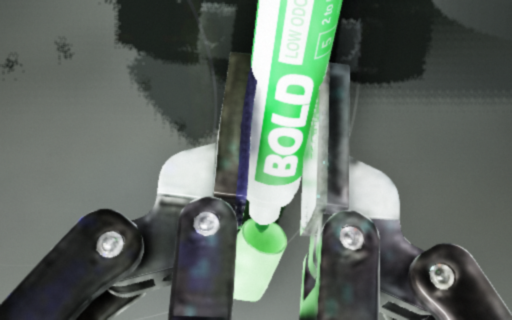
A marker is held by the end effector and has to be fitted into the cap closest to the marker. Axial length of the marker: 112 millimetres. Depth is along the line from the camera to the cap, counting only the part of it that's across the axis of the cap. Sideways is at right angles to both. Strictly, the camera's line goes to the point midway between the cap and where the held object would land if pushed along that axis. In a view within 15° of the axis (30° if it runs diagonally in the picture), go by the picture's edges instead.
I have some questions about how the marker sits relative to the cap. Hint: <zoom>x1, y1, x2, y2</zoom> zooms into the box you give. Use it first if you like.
<zoom>190, 150, 340, 300</zoom>
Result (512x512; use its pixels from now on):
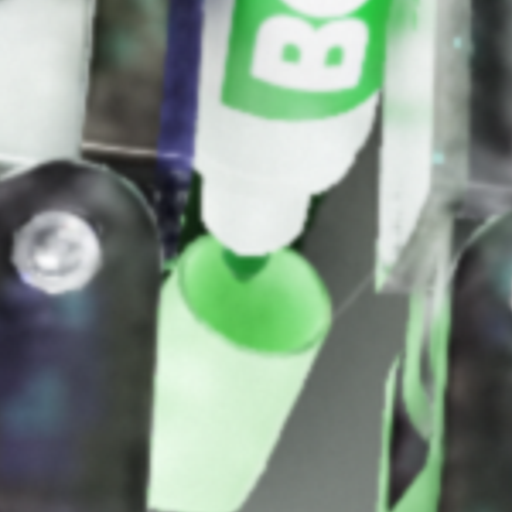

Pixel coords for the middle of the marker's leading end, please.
[242, 276]

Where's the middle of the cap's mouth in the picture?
[254, 292]

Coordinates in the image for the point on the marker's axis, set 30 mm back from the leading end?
[281, 41]

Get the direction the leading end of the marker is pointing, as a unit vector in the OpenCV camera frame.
[-0.10, 0.71, 0.69]

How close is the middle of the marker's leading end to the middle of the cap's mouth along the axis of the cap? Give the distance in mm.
3.1 mm

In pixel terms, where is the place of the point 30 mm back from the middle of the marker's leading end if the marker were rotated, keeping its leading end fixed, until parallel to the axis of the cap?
[362, 41]

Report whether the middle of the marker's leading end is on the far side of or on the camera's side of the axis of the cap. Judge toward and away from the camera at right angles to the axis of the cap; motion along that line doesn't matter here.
camera's side

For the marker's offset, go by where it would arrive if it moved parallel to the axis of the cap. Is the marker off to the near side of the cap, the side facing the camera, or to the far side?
near

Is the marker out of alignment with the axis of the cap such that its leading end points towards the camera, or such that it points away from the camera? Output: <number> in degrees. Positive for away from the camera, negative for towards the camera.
7

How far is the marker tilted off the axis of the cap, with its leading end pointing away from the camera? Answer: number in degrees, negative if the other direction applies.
7

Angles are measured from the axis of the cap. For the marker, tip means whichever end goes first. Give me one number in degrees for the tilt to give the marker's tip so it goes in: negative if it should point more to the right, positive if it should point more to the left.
+11°

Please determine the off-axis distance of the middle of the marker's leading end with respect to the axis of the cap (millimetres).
2.6 mm
